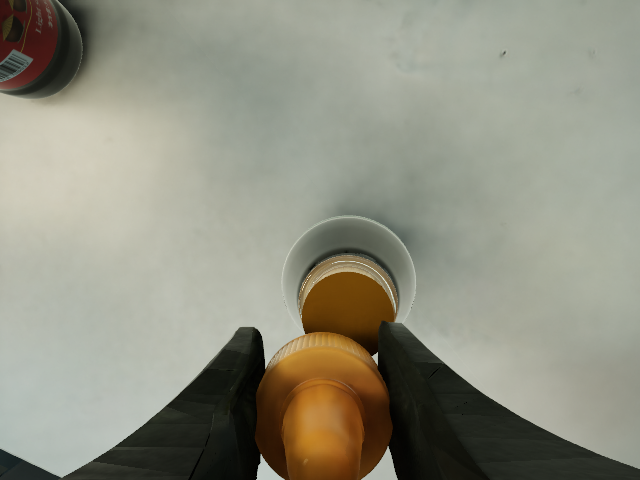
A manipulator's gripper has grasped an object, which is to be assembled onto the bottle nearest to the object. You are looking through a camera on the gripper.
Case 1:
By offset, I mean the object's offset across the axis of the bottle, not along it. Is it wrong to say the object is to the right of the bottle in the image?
Yes
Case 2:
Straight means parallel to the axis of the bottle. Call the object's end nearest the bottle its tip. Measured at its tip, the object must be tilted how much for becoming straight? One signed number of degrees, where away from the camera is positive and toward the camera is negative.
-5.9°
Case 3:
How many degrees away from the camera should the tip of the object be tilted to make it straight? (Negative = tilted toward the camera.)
-5.9°
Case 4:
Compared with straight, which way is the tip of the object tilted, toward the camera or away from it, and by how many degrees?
Away from the camera, 5.9°
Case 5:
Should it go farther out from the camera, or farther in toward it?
Farther in toward the camera, 17 mm.
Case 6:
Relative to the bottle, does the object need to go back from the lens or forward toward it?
Forward toward the lens, 17 mm.
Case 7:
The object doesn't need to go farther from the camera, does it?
No, it doesn't.
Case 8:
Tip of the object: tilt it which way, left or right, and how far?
3.0° to the right
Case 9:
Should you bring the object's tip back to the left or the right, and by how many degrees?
The right, 3.0°
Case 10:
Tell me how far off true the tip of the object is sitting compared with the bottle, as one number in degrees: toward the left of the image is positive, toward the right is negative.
3.0°
